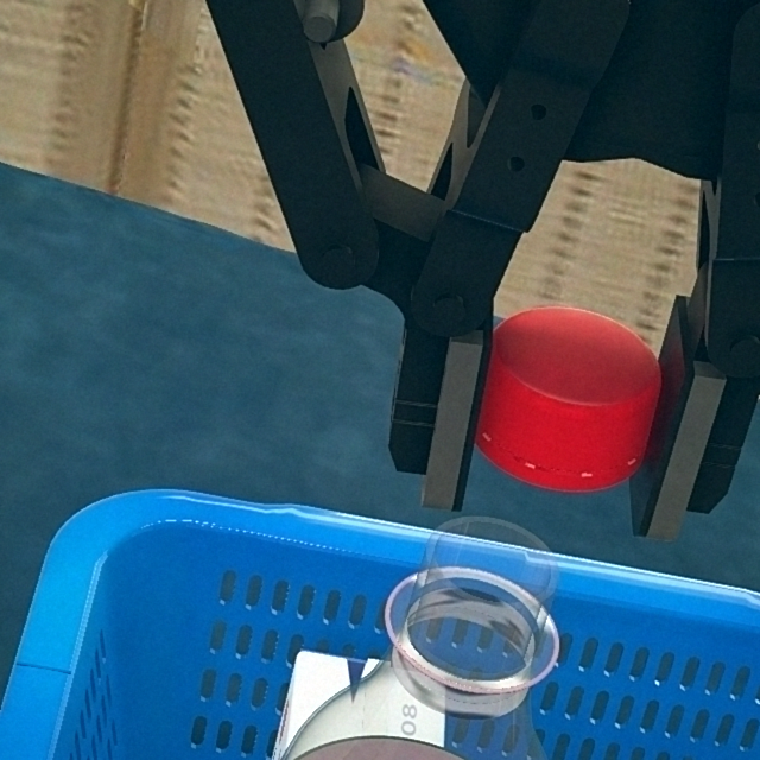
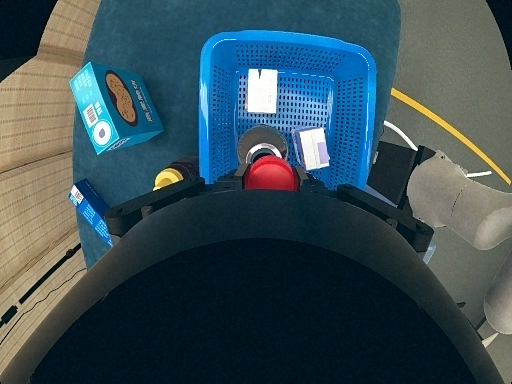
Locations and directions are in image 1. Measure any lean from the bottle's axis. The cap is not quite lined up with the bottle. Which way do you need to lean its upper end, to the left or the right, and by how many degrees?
To the right, 3°

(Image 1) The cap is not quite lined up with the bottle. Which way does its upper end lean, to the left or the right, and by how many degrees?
To the left, 3°

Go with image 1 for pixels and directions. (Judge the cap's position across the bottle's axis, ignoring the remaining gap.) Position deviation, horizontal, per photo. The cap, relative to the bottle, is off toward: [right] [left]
Right

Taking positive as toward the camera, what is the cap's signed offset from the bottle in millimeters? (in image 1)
+0.8 mm

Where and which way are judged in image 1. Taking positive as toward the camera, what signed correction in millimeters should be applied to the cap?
-0.8 mm

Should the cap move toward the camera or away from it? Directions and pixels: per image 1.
away

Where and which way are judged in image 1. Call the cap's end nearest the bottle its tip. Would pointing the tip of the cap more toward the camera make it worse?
No
